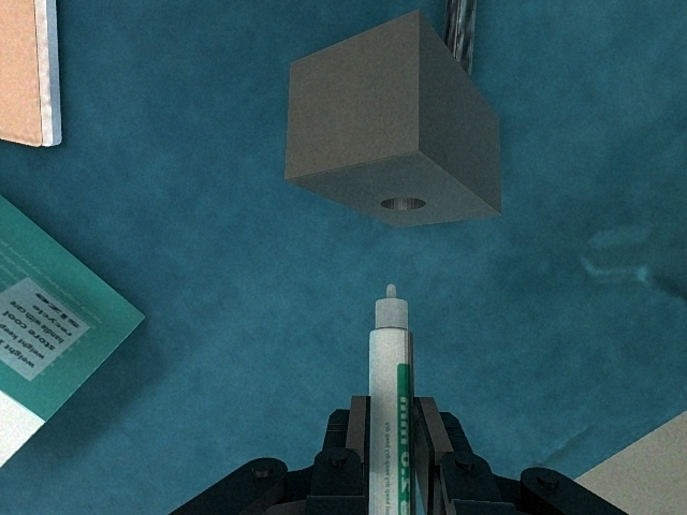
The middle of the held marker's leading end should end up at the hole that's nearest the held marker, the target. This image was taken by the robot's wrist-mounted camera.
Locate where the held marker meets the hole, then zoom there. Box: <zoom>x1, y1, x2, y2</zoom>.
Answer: <zoom>230, 130, 580, 480</zoom>
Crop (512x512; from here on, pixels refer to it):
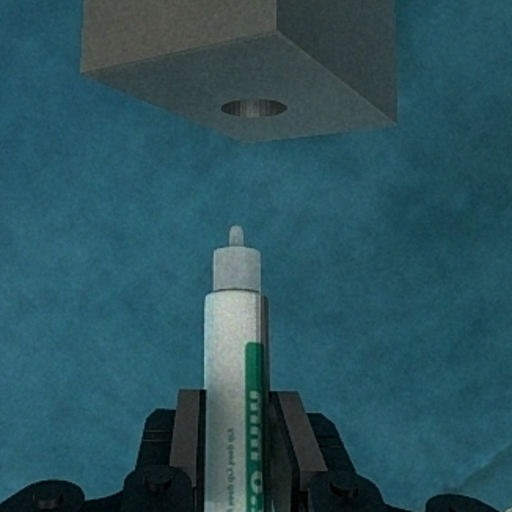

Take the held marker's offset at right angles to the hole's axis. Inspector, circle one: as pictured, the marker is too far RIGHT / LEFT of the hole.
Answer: Left

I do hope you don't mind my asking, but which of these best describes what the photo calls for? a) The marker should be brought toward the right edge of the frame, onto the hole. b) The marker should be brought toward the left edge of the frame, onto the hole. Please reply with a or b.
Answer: a

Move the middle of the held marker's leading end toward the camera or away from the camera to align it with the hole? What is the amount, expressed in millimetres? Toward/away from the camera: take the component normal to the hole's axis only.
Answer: toward, 8 mm

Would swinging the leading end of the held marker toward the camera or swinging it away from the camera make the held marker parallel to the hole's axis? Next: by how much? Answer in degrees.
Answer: toward, 12°

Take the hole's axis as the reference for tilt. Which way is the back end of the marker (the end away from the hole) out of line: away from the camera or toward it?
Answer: Toward it

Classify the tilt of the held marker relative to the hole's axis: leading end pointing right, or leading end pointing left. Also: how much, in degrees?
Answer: left, 1°
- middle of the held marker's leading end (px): x=236, y=225
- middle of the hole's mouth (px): x=253, y=108
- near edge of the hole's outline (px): x=254, y=99
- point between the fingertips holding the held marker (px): x=237, y=442
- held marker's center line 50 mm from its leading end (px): x=237, y=424
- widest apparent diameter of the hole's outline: 66 px
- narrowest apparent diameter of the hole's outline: 18 px
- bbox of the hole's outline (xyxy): [220, 99, 287, 117]
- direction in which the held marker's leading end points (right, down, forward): [0.03, -0.94, 0.35]
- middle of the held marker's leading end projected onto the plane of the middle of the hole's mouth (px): x=237, y=116
